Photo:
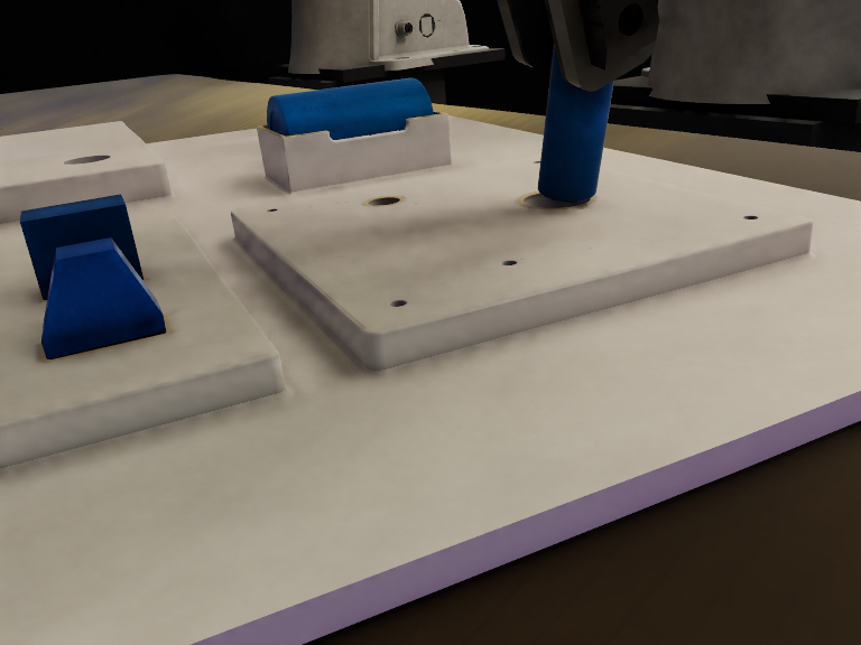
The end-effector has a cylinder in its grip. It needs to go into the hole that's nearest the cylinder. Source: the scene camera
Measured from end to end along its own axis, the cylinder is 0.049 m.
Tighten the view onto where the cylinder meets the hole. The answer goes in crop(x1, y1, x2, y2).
crop(460, 60, 680, 280)
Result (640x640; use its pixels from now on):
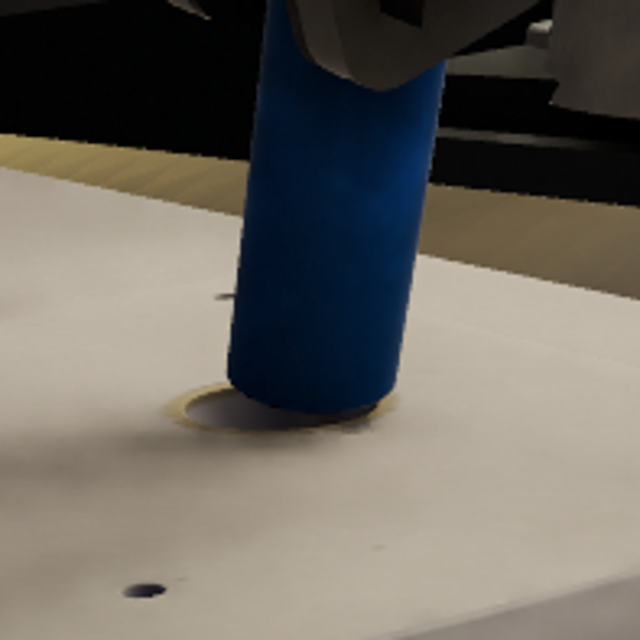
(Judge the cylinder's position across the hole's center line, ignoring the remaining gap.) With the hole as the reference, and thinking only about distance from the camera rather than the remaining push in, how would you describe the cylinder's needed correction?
Further from the camera
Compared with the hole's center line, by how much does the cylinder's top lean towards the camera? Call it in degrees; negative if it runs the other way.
9
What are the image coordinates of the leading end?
(309, 382)
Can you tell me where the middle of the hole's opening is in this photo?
(279, 404)
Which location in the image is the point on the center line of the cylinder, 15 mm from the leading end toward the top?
(330, 223)
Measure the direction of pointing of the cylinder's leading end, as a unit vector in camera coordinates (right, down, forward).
[-0.03, 0.84, 0.55]
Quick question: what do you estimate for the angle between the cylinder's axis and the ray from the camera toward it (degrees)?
67°
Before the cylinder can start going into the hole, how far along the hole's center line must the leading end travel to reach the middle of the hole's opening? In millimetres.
2.8 mm
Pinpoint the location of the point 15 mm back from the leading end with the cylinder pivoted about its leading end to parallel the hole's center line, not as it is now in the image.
(308, 216)
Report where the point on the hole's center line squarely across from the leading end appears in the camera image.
(279, 375)
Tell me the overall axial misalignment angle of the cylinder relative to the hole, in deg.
12°
